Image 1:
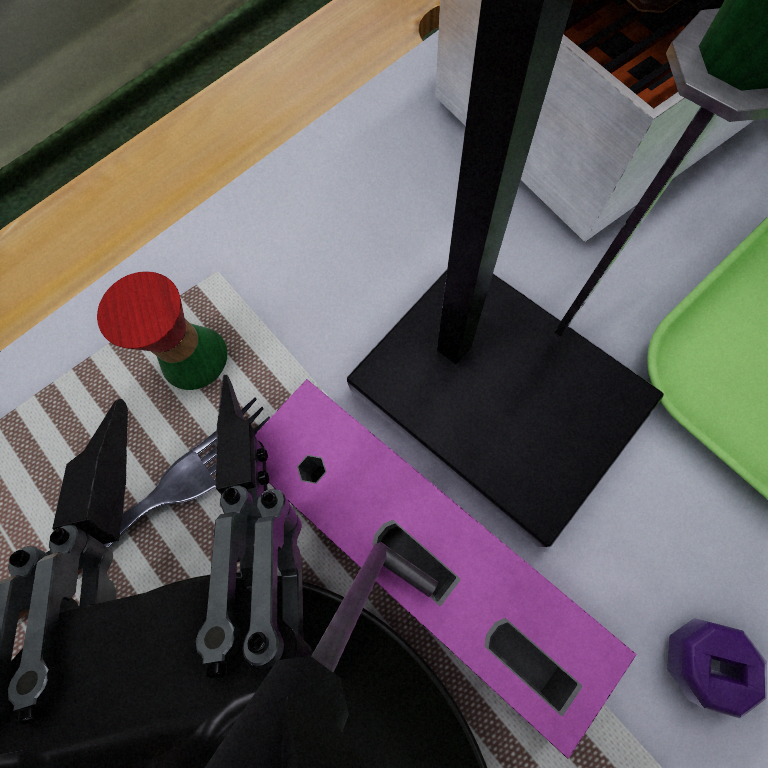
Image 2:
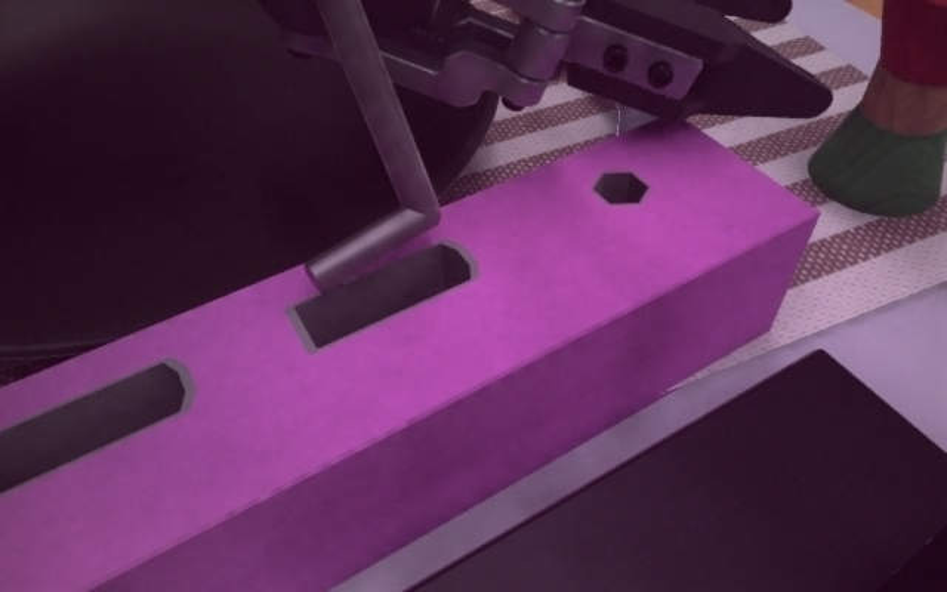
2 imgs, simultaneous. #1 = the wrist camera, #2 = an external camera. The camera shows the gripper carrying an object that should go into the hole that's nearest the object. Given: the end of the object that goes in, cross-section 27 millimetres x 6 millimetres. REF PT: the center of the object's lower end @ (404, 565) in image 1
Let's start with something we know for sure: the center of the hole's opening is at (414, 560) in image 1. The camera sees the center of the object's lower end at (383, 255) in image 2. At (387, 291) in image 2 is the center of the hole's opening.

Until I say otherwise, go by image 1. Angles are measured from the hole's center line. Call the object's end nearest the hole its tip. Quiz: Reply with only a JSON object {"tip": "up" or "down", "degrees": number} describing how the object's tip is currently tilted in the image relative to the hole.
{"tip": "up", "degrees": 19}

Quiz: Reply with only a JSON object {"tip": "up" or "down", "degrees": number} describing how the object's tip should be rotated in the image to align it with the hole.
{"tip": "down", "degrees": 19}

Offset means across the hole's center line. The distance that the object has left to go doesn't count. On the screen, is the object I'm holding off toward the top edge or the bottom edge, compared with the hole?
bottom

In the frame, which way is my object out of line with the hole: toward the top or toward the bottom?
bottom

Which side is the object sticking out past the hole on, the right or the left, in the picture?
left

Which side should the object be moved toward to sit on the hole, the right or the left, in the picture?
right

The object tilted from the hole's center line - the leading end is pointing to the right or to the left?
right

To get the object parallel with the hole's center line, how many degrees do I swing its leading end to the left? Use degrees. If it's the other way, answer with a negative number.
7

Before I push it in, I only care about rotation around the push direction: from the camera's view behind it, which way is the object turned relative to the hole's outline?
Counterclockwise

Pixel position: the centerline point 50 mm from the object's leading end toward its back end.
(380, 631)

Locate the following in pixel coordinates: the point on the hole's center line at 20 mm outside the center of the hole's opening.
(414, 561)

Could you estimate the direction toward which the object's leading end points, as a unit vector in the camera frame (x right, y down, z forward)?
[0.17, -0.03, 0.99]

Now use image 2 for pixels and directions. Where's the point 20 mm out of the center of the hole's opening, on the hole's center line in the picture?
(371, 208)

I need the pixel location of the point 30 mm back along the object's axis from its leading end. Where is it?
(313, 102)

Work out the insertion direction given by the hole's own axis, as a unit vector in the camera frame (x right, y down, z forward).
[0.04, 0.67, 0.74]

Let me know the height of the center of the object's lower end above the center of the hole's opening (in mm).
5.2 mm

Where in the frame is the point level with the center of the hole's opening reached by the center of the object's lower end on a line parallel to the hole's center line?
(386, 274)

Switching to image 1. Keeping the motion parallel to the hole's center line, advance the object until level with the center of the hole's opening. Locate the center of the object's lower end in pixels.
(404, 565)

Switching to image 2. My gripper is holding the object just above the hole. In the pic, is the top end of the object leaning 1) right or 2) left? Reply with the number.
2

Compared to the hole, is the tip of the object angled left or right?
Right.
